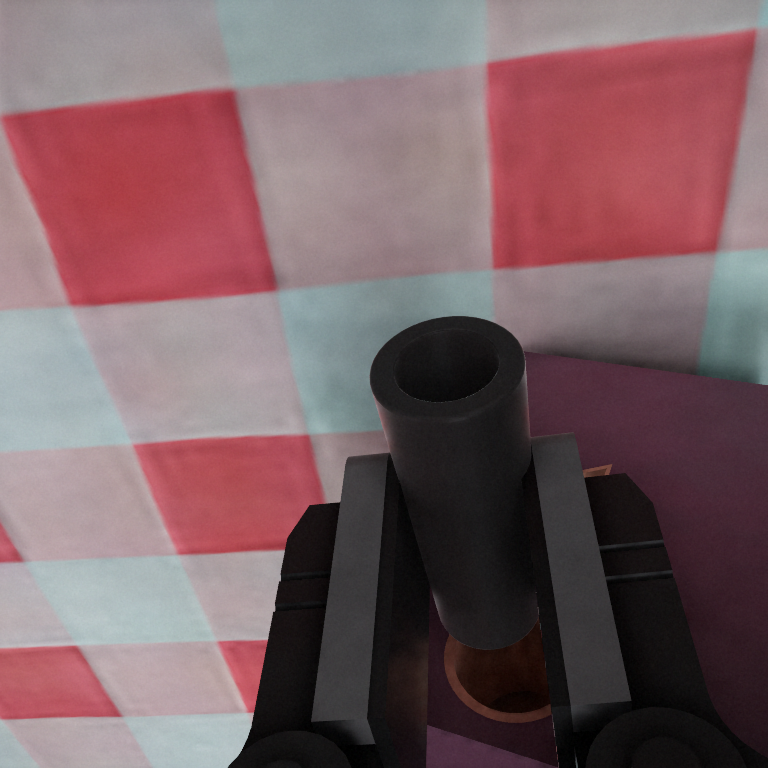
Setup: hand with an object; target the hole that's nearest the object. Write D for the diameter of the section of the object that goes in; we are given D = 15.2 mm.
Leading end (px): (489, 606)
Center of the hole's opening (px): (514, 655)
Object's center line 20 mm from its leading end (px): (473, 514)
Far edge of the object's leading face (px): (483, 564)
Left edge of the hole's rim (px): (453, 662)
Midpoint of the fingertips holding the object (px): (471, 540)
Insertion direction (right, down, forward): [0.17, 0.73, 0.66]
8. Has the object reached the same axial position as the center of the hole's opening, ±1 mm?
No
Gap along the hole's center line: 11.7 mm
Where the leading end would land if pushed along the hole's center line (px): (496, 653)
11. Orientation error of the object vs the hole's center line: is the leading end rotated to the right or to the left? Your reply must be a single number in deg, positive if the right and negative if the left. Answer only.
0.7
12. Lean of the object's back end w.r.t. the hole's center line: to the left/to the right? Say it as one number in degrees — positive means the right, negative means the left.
-0.7
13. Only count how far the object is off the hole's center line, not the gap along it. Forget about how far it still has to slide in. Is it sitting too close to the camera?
No
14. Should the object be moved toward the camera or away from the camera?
toward the camera
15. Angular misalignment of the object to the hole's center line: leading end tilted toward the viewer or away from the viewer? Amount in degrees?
Away, 0.5°
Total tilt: 0.9°
